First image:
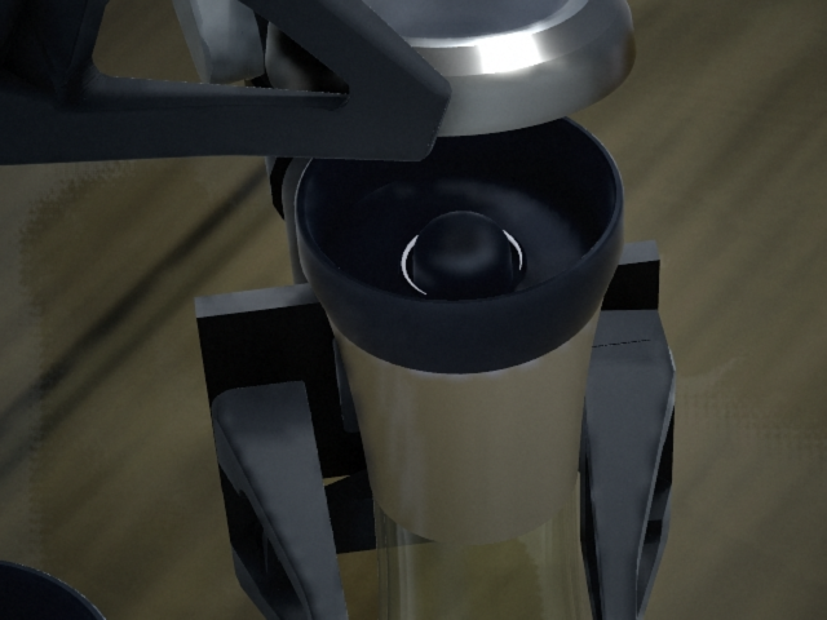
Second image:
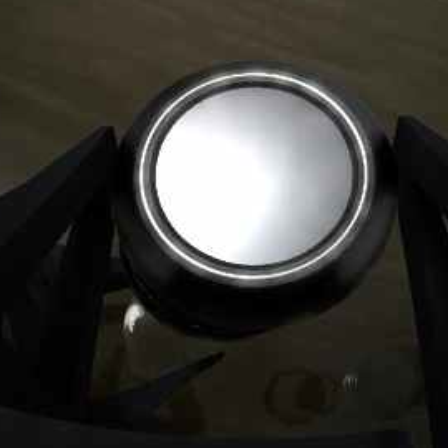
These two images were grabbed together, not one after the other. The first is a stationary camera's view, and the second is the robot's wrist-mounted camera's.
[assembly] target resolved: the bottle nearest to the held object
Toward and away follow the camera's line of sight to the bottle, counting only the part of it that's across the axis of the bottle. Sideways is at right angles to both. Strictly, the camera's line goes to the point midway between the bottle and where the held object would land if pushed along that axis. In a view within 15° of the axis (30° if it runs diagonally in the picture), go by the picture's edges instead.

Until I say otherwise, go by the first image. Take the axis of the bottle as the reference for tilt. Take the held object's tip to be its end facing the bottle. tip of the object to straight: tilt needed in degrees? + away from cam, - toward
+14°

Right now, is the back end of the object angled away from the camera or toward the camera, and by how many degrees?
Away from the camera, 14 degrees

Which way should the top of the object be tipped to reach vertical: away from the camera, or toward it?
toward
